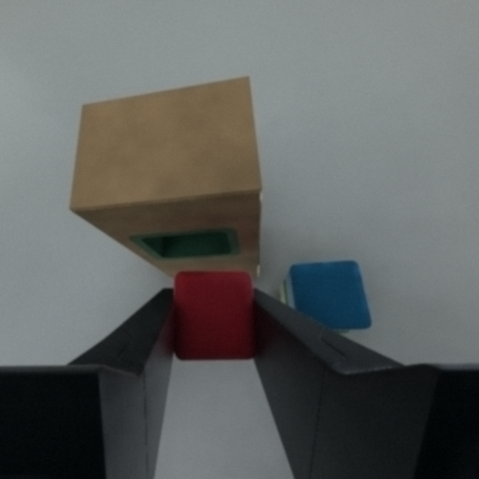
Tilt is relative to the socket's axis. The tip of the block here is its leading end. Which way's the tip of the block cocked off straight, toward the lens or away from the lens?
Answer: Toward
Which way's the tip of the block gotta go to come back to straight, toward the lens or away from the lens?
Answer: Away
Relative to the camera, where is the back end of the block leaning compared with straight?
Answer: Away from the camera
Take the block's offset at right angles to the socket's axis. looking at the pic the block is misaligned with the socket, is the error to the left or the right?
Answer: to the right
